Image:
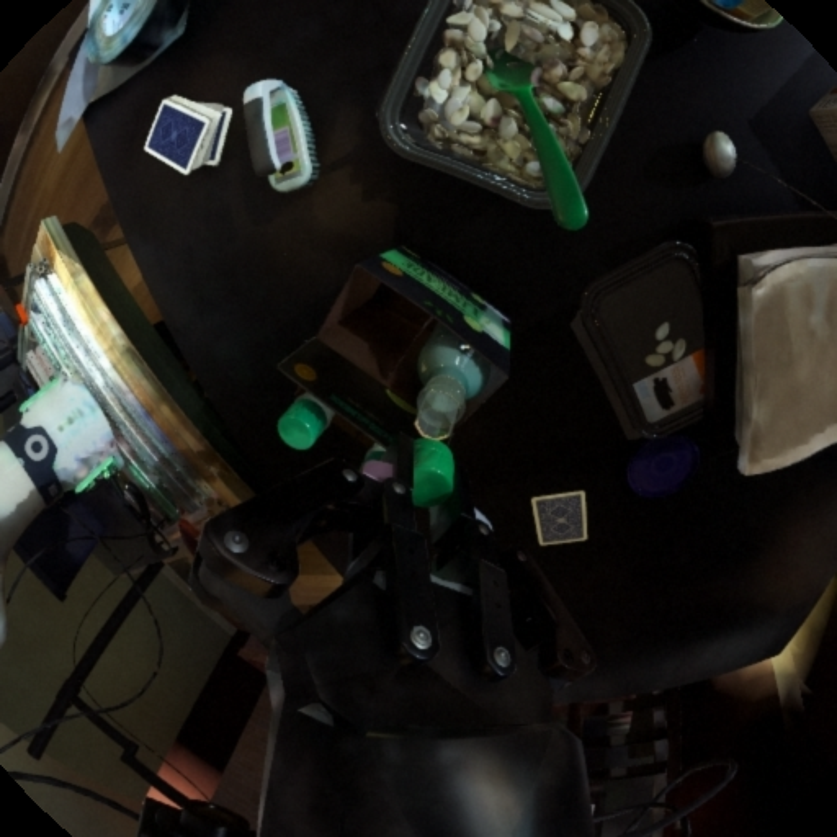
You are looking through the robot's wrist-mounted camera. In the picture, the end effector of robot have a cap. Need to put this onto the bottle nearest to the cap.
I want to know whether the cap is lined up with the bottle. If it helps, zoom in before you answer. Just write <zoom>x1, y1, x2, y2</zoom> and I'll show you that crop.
<zoom>350, 390, 520, 560</zoom>
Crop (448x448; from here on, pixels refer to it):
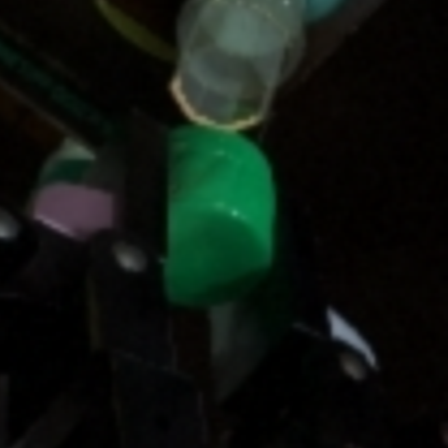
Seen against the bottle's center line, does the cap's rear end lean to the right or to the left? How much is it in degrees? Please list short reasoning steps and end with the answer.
Leading end at (202, 179)
10 mm back along its center line: (198, 218)
If it were straight, that would be at (190, 216)
The difference has a component of 9.3 px to the right
At about 5.95 px/mm, that's 9.3 / 5.95 = 1.6 mm
Its rear end leans asin(1.6 / 10) = 9° that way, so its leading end points to the left
Answer: Right, 9°
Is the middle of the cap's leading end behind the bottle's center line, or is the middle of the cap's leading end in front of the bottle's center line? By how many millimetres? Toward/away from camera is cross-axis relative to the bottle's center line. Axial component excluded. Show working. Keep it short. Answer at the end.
Leading end at (202, 179), bottle at (222, 88)
Gap along the axis ≈ 21.3 mm
Pushed straight on, it lands at (224, 112)
Its miss has a component of 21.7 px away from the viewer
Scale that way ≈ 4.25 px/mm
Offset = 21.7 / 4.25 = 5.1 mm
Answer: Behind, 5.1 mm
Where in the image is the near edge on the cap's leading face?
(220, 127)
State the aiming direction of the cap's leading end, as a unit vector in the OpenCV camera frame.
[0.07, -0.57, 0.82]
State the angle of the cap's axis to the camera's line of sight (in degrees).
41°
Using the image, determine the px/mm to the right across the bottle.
5.3
